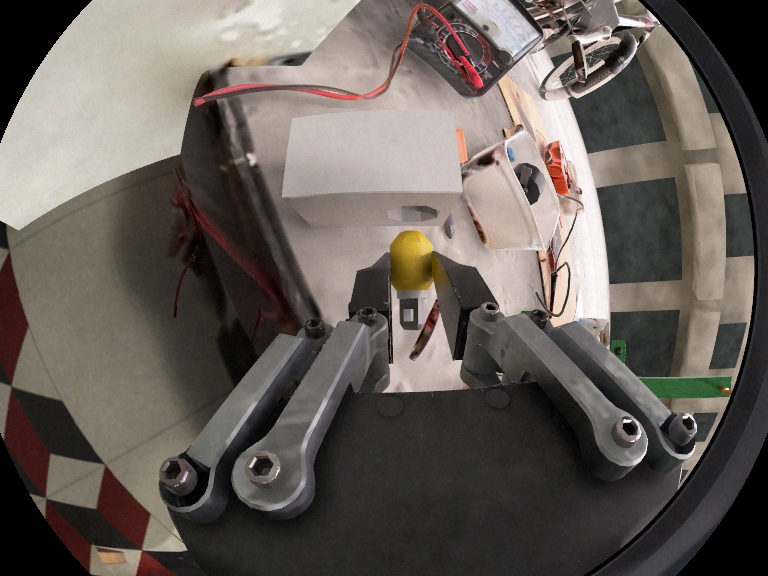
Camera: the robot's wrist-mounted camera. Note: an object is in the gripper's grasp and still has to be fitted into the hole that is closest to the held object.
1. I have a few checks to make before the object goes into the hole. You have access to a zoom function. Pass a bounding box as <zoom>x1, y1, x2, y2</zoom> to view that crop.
<zoom>270, 160, 480, 370</zoom>
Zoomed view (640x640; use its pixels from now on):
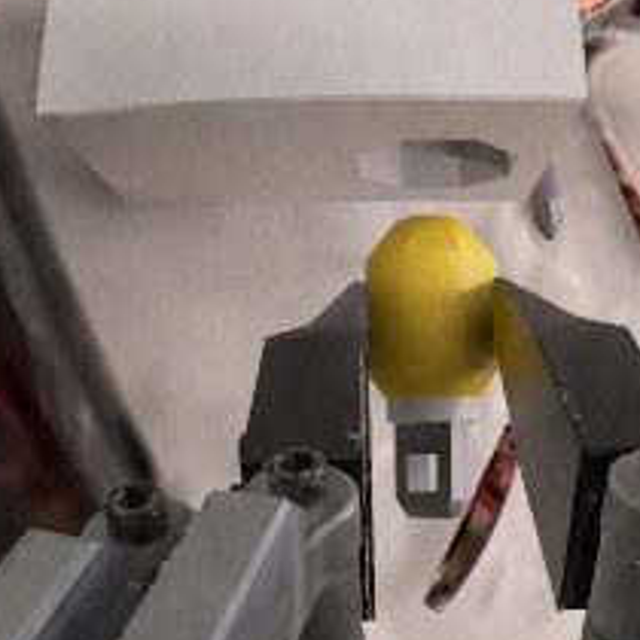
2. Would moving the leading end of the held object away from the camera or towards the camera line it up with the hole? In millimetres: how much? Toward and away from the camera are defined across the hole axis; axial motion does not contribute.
away, 1.5 mm
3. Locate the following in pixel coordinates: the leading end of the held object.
(428, 222)
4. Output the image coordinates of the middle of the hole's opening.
(436, 165)
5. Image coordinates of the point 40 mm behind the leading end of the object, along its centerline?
(432, 476)
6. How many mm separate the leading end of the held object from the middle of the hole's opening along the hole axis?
10.0 mm
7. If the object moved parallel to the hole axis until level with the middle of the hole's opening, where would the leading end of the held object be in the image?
(426, 163)
